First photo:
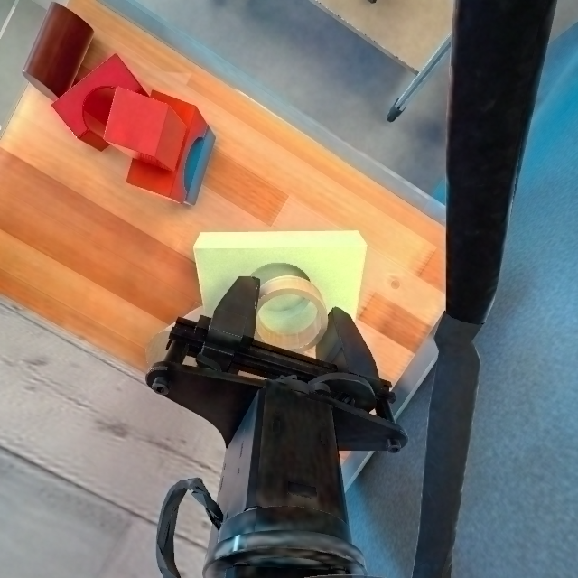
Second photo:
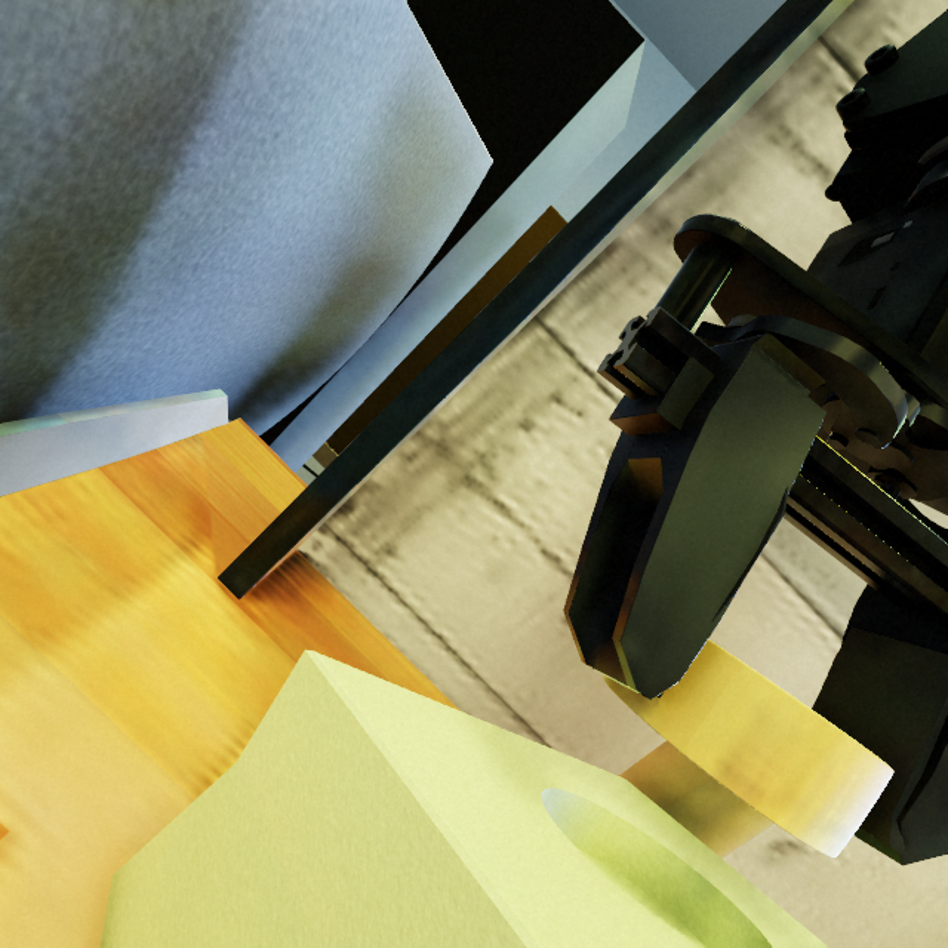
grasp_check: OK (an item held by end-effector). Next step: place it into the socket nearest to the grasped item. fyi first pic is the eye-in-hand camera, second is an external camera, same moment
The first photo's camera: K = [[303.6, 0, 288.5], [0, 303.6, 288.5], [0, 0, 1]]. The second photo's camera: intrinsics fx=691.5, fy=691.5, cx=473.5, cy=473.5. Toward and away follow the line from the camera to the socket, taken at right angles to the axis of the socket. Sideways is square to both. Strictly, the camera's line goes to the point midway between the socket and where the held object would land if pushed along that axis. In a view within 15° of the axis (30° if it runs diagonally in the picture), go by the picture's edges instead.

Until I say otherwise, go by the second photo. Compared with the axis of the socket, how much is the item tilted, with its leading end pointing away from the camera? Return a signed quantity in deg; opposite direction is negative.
2
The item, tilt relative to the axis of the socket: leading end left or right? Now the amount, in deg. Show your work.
Leading end at (710, 757)
10 mm back along its center line: (746, 705)
If it were straight, that would be at (740, 701)
The difference has a component of 7.0 px right
At about 7.02 px/mm, that's 7.0 / 7.02 = 1.0 mm
Its tail end leans asin(1.0 / 10) = 6° that way, so its leading end points left
So: left, 6°
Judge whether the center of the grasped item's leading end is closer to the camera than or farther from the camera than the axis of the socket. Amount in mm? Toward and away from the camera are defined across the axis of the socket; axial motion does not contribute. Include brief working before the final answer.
The second photo: leading end at (710, 757), socket at (653, 869)
The first photo: leading end at (287, 308), socket at (278, 292)
Let g be the gap along the axis, d the offset away from the second photo's camera, and s the offset to the right in the second photo
s ≈ -0.4 mm
In the second photo it looks 18.7 mm out along the axis: 0.98 g + 0.22 d = 18.7
In the first photo it looks 4.8 mm across the axis (right is positive): -0.88 d - 0.47 s = 4.8
Solving: g = 20.3 mm, d = -5.2 mm
So: closer, 5.2 mm
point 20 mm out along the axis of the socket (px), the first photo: (279, 311)
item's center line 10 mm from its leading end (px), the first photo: (288, 318)
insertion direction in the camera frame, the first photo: [-0.05, -0.53, 0.85]
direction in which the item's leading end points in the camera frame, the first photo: [-0.03, -0.44, 0.90]
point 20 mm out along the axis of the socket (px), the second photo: (712, 759)
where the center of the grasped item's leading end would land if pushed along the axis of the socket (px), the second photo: (647, 874)
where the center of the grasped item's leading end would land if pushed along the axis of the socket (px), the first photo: (286, 289)
